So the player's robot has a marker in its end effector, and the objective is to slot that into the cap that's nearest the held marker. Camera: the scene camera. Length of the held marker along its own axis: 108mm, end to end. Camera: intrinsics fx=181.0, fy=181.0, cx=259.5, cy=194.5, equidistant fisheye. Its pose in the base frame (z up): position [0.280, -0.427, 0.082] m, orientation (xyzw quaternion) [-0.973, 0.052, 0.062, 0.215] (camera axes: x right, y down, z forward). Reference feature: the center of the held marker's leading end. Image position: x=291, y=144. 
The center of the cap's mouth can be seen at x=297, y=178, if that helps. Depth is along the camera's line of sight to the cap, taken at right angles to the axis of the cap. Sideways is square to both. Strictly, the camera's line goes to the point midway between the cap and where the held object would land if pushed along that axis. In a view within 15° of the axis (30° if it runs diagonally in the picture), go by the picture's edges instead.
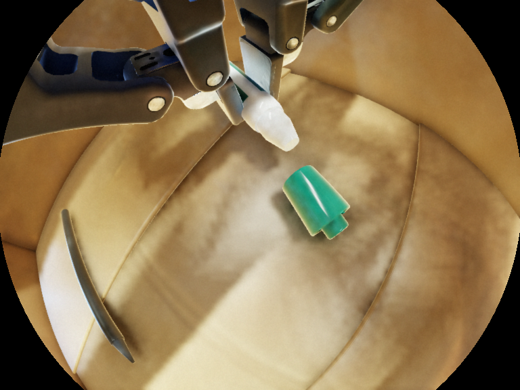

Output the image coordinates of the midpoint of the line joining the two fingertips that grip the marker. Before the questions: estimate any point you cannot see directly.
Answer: x=247, y=101
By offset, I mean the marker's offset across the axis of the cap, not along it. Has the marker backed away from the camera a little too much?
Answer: No
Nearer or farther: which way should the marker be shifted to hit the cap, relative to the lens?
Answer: Farther
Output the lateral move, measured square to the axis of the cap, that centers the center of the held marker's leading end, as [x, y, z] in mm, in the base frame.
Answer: [-4.7, -2.0, -7.0]
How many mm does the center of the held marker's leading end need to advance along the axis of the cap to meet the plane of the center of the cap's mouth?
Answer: 11.5 mm
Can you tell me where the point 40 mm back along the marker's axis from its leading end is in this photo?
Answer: x=244, y=94
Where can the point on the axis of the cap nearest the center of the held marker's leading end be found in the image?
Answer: x=282, y=159
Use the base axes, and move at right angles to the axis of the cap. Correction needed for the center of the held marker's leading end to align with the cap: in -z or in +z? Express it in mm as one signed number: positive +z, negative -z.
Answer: -7.0
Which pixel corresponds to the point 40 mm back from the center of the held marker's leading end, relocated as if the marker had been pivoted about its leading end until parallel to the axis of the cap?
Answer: x=246, y=99
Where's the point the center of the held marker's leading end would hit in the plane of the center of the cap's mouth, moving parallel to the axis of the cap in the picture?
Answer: x=309, y=163
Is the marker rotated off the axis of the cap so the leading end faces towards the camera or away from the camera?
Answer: away
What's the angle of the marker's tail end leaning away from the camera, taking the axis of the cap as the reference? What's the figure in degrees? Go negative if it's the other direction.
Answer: -6
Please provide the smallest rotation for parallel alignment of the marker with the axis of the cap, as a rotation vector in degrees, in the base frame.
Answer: [-5, -3, -1]
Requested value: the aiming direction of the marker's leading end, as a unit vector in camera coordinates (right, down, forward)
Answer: [0.54, 0.79, -0.28]
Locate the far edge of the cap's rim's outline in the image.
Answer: x=301, y=181
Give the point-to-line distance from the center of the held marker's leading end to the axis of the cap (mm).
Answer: 8.7 mm
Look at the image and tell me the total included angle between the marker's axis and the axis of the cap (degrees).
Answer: 6°
